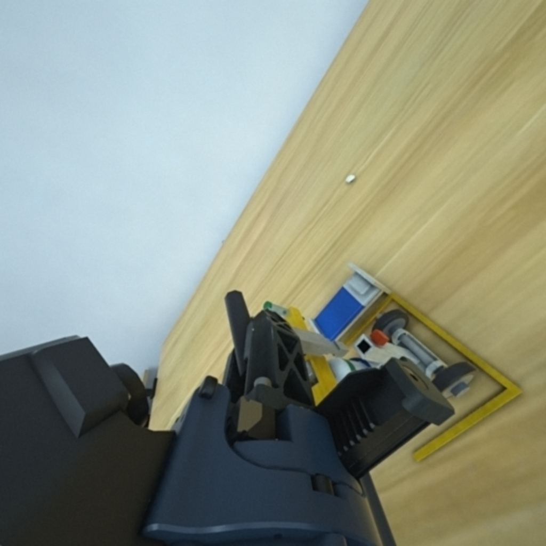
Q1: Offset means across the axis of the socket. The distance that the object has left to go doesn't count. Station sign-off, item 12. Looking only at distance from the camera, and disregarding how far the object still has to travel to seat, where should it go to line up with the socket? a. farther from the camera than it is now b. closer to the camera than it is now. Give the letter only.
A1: b

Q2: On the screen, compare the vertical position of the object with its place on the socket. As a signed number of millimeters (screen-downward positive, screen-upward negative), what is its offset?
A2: +7.3 mm

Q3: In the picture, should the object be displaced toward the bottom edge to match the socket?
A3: No

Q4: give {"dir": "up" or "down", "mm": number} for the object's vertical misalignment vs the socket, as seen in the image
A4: {"dir": "down", "mm": 7.3}
